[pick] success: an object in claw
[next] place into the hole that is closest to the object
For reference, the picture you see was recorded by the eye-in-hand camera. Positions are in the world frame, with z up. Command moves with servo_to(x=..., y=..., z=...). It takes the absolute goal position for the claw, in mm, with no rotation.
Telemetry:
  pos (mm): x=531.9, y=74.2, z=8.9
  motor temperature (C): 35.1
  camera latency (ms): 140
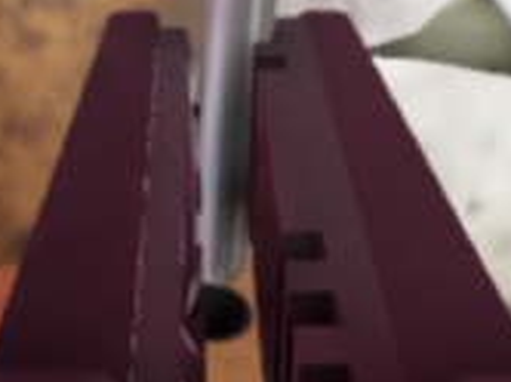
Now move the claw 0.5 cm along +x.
servo_to(x=536.9, y=74.2, z=8.9)
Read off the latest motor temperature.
35.1 C
